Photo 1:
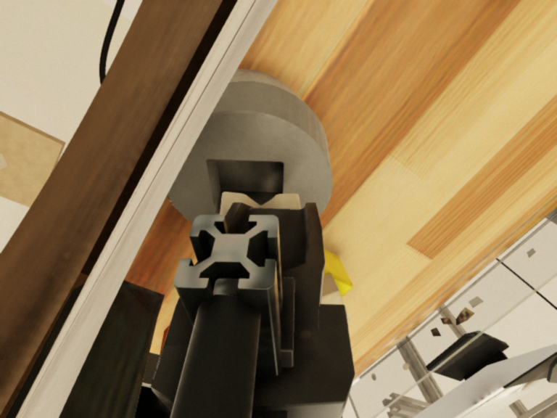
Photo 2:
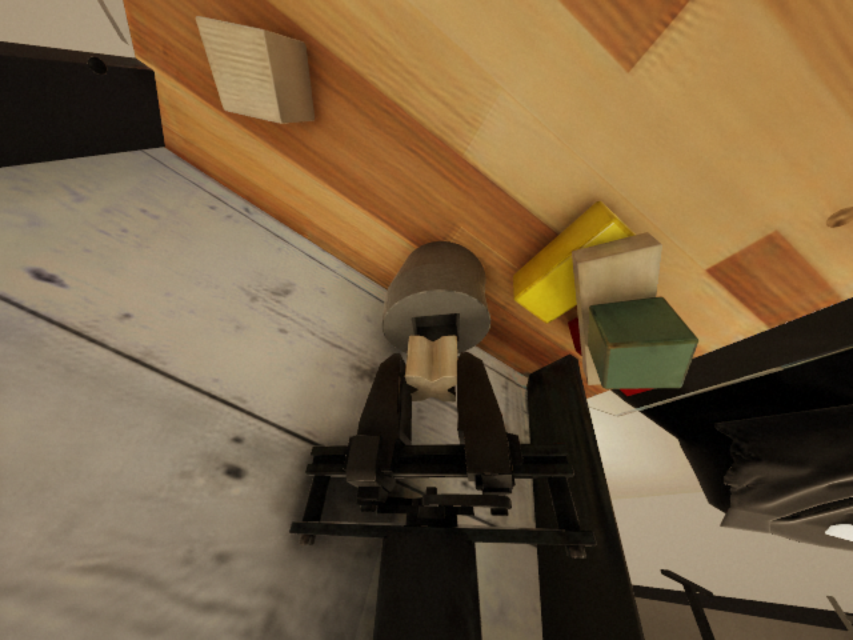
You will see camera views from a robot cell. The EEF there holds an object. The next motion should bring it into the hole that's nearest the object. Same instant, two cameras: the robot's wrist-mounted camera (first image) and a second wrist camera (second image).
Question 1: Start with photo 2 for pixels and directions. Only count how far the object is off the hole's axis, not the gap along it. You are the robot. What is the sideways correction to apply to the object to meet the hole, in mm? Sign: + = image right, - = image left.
+3 mm

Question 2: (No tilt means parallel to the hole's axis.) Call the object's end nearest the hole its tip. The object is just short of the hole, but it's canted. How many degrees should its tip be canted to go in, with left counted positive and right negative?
+4°

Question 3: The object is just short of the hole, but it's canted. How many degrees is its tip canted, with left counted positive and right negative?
-4°

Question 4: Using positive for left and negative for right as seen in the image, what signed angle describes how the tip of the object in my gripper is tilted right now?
-4°

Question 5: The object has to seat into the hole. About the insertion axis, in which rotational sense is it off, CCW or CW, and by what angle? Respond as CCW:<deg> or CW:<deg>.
CW:3

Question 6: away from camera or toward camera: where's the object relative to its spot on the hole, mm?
toward camera, 6 mm

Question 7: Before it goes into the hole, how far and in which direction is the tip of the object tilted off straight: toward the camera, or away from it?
5° away from the camera
